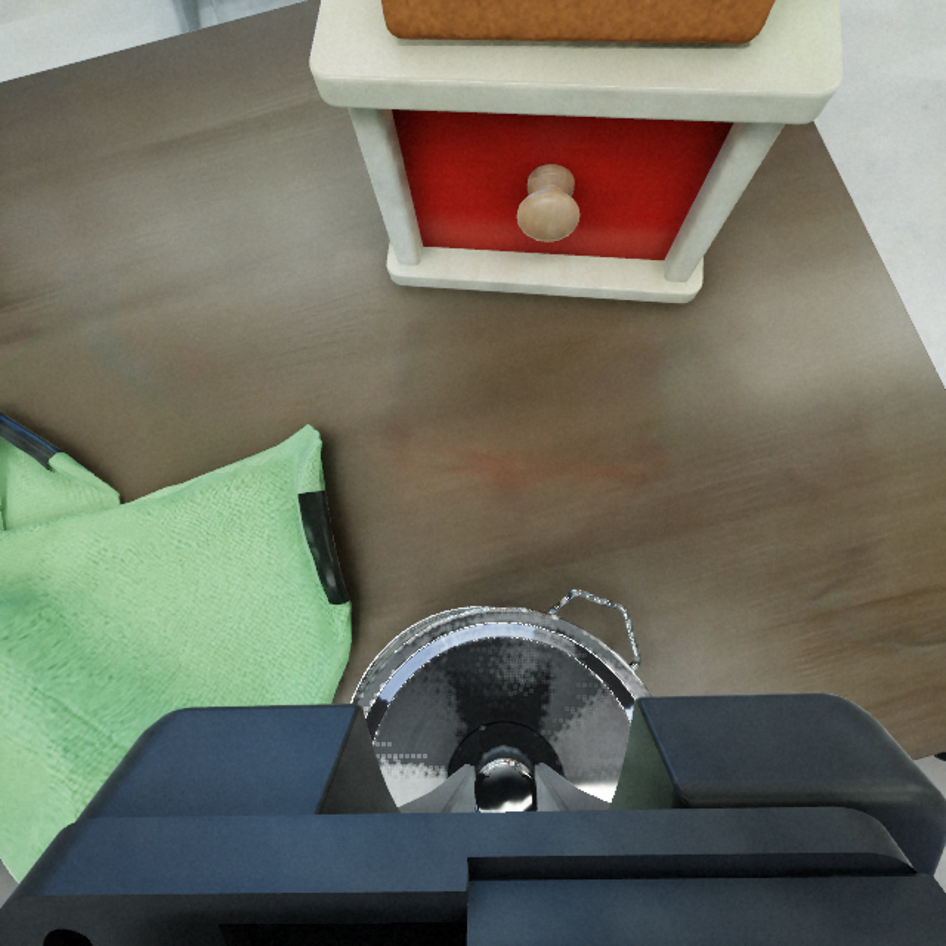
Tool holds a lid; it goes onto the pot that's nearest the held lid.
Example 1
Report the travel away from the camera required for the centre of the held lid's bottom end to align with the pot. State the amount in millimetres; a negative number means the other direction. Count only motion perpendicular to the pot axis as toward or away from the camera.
2.0

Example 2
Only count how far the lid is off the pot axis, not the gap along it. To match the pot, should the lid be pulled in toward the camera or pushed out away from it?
Pushed out

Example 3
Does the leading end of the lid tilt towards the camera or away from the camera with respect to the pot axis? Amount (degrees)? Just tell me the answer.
Away, 6°

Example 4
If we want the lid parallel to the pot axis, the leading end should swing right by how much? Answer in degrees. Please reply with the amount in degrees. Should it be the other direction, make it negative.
0
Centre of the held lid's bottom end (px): [505, 784]
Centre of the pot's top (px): [480, 752]
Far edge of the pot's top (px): [472, 916]
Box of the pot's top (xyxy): [340, 607, 622, 915]
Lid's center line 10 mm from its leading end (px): [505, 794]
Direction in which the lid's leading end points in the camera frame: [0.05, 0.30, 0.95]
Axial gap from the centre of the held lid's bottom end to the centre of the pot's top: 34.4 mm
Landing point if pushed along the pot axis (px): [504, 747]
